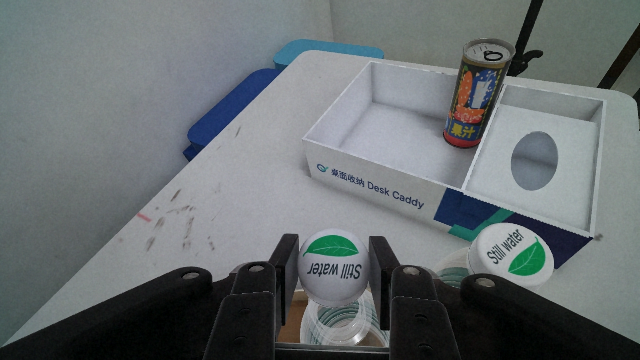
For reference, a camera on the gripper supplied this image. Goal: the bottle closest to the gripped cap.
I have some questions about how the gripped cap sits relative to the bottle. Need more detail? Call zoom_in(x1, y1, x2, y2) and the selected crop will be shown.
zoom_in(240, 180, 420, 360)
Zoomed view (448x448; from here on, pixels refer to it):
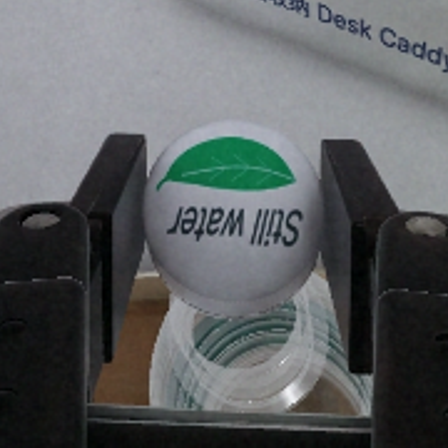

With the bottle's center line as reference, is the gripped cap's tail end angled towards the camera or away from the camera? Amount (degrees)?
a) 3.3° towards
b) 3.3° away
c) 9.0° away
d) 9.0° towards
d

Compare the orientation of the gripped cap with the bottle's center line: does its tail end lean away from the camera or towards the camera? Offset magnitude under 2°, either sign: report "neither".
towards

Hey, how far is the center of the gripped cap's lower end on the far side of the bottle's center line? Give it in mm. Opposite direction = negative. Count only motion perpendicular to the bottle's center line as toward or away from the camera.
12.2

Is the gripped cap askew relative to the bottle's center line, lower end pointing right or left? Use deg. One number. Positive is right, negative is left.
-3.2
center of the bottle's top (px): (237, 302)
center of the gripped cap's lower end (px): (233, 226)
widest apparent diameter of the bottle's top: 147 px
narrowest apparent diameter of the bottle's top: 139 px
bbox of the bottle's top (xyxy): [168, 234, 308, 380]
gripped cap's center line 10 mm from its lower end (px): (233, 211)
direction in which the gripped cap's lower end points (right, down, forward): [0.05, 0.52, 0.85]
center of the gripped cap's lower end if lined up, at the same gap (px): (235, 295)
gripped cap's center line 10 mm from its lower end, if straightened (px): (227, 204)
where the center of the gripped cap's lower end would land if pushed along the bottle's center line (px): (235, 234)
